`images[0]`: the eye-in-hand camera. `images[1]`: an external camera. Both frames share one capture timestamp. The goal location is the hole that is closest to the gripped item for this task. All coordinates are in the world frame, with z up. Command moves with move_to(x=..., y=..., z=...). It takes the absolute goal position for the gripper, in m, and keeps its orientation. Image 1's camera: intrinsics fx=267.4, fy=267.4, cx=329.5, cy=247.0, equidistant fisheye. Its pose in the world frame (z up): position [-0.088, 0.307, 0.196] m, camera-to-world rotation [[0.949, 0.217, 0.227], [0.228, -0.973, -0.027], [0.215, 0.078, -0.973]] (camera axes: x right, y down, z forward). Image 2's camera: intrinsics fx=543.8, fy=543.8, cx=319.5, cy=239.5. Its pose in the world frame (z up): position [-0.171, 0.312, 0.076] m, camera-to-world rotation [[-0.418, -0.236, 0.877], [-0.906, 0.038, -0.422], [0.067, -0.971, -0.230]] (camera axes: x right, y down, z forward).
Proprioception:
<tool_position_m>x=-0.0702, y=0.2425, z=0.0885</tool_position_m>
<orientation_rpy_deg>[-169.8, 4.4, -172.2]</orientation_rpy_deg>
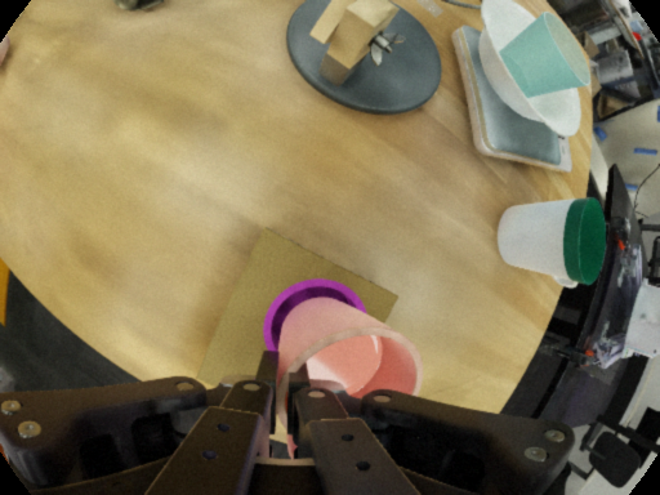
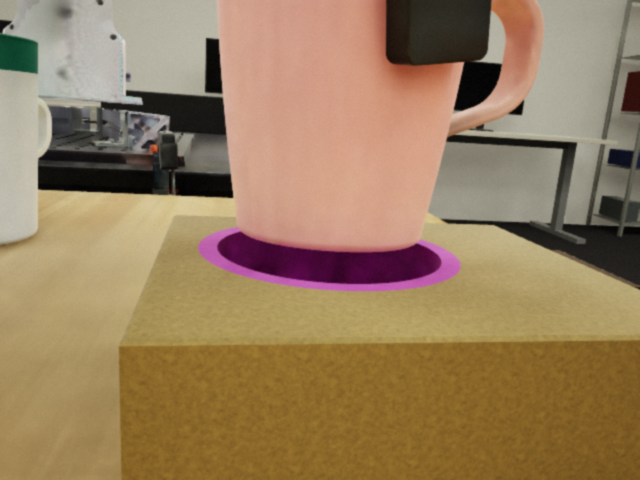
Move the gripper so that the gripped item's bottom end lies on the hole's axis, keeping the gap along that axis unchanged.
move_to(x=-0.0705, y=0.2420, z=0.0885)
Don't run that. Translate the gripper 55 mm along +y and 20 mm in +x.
move_to(x=-0.0502, y=0.2975, z=0.0885)
